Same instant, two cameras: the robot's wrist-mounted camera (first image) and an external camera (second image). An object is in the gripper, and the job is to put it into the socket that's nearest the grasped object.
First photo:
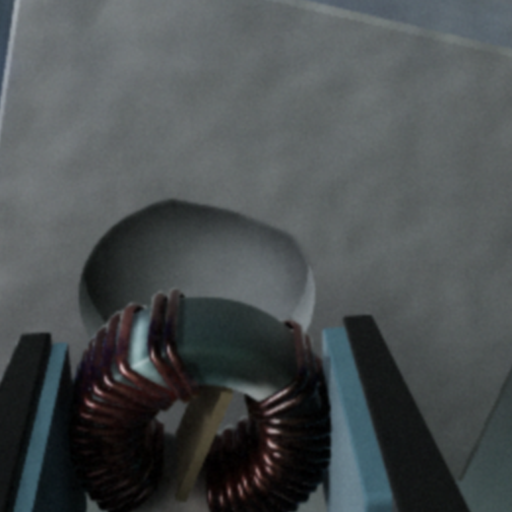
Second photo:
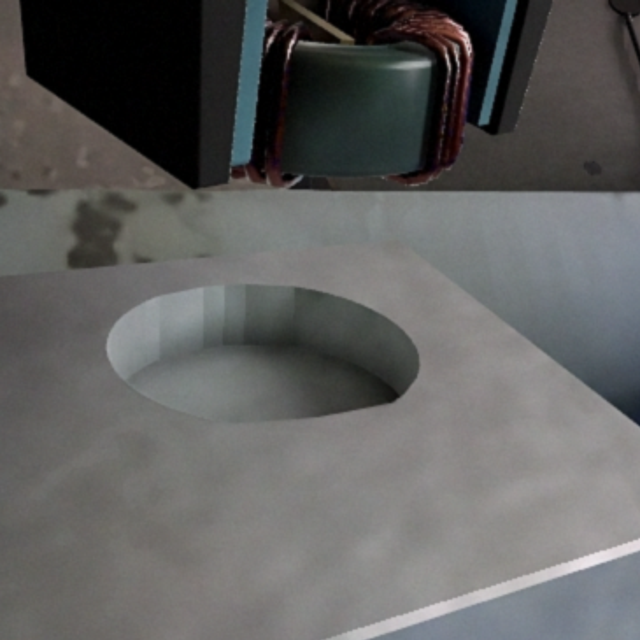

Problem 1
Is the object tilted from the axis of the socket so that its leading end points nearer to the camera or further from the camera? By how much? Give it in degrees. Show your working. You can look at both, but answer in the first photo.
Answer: Leading end at (200, 379)
10 mm back along its center line: (201, 423)
If it were straight, that would be at (201, 423)
The difference has a component of 0.7 px further from the camera
At about 5.51 px/mm, that's 0.7 / 5.51 = 0.1 mm
Its rear end leans asin(0.1 / 10) = 1° that way, so its leading end points nearer to the camera
Answer: Nearer, 1°
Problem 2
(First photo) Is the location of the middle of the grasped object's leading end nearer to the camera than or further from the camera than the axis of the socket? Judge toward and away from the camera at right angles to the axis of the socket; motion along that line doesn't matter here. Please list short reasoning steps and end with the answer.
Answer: The first photo: leading end at (200, 379), socket at (197, 301)
The second photo: leading end at (306, 151), socket at (268, 347)
Let g be the gap along the axis, d the offset away from the first photo's camera, and s the offset to the right in the first photo
s ≈ 0.2 mm
In the first photo it looks 11.6 mm out along the axis: 0.55 g + 0.83 d = 11.6
In the second photo it looks 23.8 mm out along the axis: 0.89 g + 0.36 d - 0.29 s = 23.8
Solving: g = 28.9 mm, d = -5.2 mm
Answer: Nearer
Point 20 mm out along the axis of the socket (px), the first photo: (198, 370)
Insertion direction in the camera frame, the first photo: [-0.05, -0.51, 0.86]
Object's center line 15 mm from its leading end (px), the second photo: (312, 21)
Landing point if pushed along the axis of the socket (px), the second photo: (292, 363)
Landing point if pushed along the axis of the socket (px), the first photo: (198, 274)
